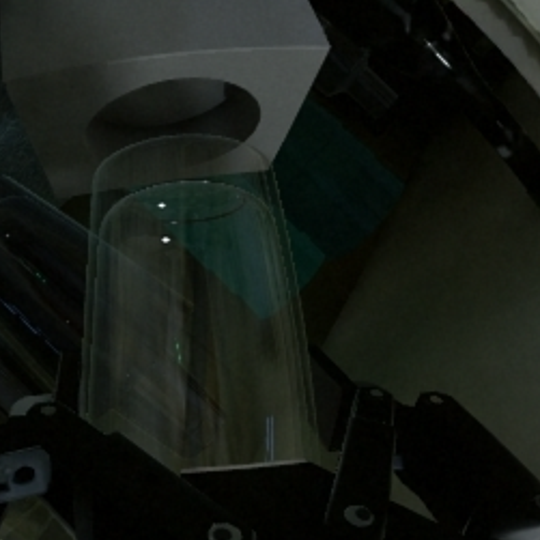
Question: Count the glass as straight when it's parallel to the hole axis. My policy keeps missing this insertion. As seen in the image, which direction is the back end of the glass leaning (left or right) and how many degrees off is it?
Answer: Left, 6.6 degrees

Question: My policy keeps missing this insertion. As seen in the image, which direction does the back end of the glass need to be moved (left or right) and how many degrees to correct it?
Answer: Right, 6.6 degrees

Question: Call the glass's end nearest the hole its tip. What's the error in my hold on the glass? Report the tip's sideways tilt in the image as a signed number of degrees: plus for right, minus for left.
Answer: 6.6°

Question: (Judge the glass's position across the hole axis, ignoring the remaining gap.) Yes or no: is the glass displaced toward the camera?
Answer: Yes

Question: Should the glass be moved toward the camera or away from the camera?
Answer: away from the camera
